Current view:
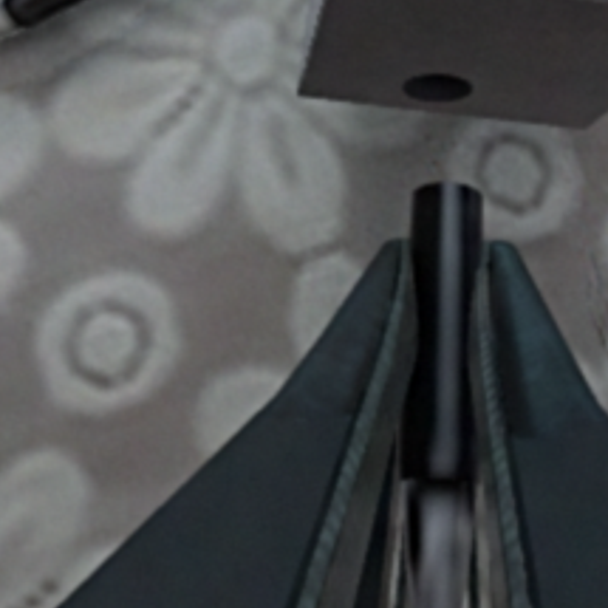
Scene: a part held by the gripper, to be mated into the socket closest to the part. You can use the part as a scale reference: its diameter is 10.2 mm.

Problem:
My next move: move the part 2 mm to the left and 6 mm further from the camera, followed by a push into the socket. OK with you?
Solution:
Not yet. Swing the part's rear end 9° further from the camera, pivoting on its leading end. Then make that move, and guide it straight in.
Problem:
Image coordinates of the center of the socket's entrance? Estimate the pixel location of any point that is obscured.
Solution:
(437, 88)
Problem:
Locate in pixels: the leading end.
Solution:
(446, 197)
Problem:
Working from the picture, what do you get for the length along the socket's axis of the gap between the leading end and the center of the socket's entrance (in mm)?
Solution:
19
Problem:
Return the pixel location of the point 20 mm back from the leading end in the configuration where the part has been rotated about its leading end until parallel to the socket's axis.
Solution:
(444, 359)
